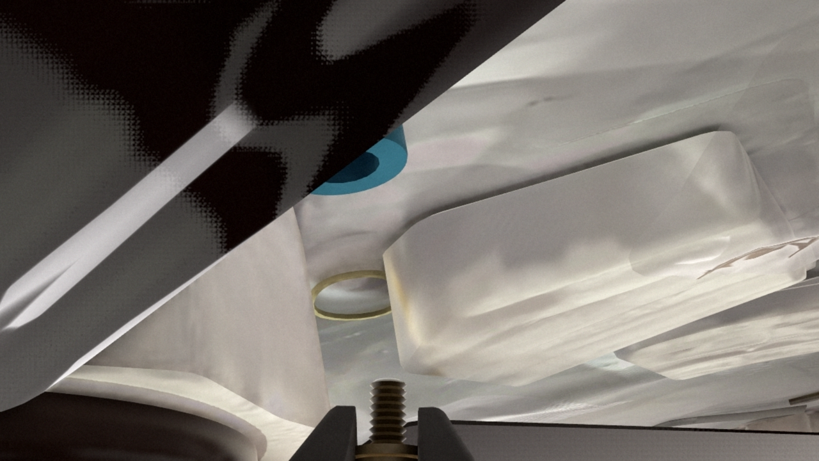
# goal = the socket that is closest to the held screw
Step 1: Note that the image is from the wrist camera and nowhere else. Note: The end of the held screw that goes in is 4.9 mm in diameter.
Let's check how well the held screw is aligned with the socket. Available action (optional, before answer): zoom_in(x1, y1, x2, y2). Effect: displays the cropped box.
zoom_in(100, 31, 530, 461)
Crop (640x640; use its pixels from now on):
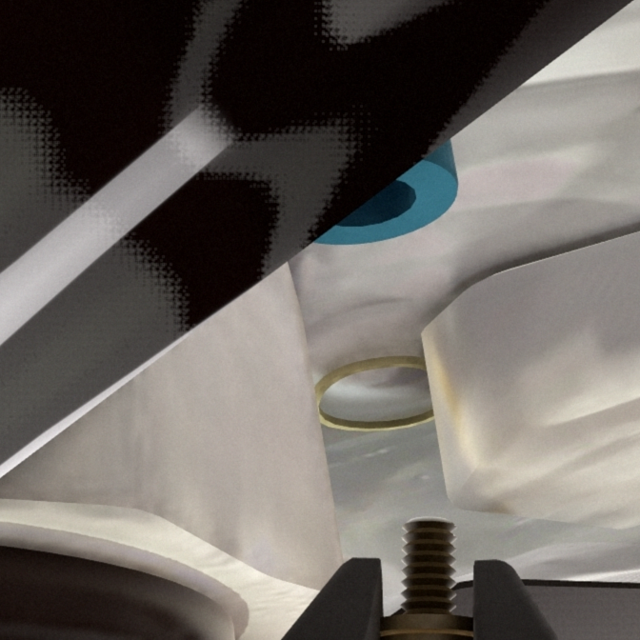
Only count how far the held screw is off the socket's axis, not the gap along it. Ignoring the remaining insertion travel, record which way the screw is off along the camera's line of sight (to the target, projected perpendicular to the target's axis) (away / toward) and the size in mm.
Away, 6.1 mm
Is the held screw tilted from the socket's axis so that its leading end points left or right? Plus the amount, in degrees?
Right, 10 degrees
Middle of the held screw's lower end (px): (429, 521)
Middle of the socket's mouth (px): (364, 203)
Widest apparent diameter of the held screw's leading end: 55 px
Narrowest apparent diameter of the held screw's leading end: 12 px
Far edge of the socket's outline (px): (368, 225)
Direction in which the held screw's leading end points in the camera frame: [0.00, -0.92, 0.38]
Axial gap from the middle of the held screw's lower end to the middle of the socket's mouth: 29.6 mm
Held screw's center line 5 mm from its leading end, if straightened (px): (438, 576)
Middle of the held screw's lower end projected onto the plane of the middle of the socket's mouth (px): (383, 228)
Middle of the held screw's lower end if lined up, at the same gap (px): (410, 508)
